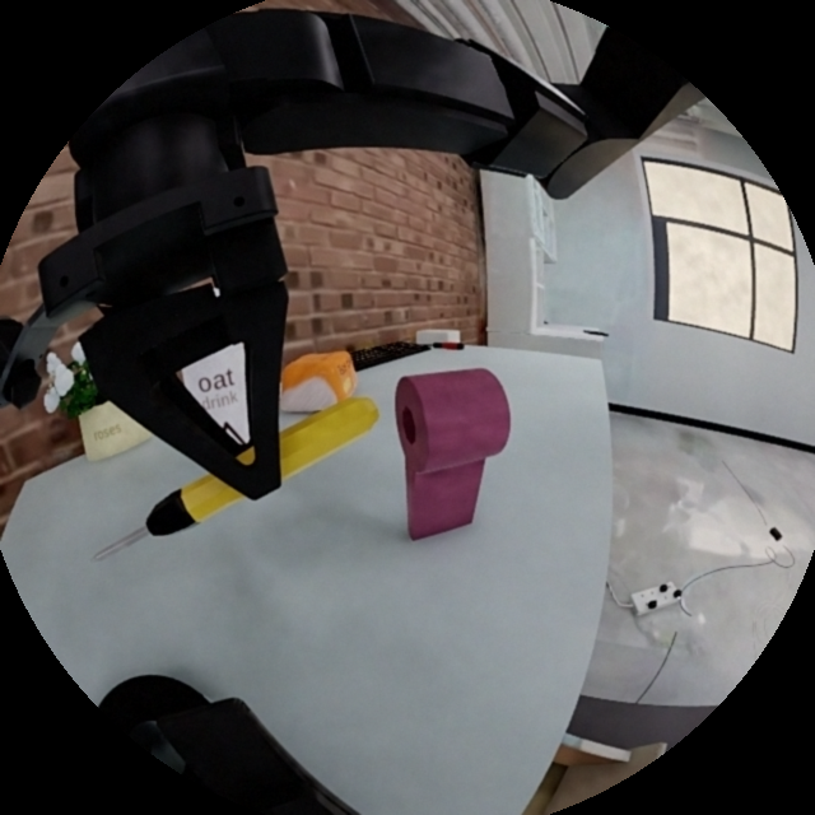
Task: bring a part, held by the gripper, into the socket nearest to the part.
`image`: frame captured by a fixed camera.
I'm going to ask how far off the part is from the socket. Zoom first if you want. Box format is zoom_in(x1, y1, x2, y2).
zoom_in(260, 320, 460, 520)
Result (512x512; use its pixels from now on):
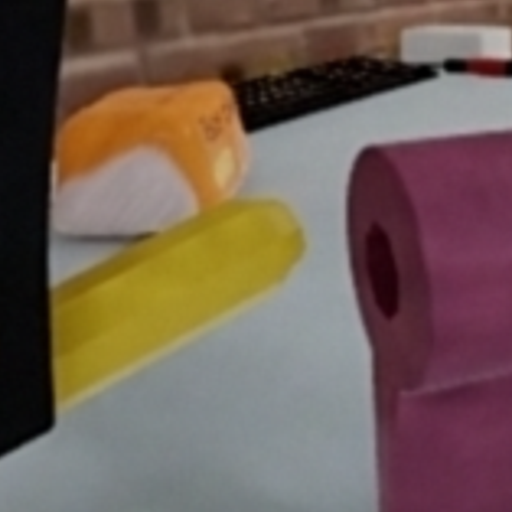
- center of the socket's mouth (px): (381, 271)
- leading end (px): (289, 226)
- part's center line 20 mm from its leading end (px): (196, 275)
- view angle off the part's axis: 70 degrees
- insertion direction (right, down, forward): [0.94, -0.14, 0.29]
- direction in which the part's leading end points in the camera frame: [0.79, -0.43, 0.44]
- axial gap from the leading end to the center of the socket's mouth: 18 mm
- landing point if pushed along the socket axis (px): (379, 213)
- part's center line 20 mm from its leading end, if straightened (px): (183, 242)
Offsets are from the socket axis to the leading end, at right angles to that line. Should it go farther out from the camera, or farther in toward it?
Farther out from the camera, 4 mm.
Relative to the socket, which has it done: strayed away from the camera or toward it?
toward
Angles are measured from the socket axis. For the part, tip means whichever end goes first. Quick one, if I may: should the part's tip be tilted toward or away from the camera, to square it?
Toward
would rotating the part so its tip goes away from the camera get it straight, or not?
no
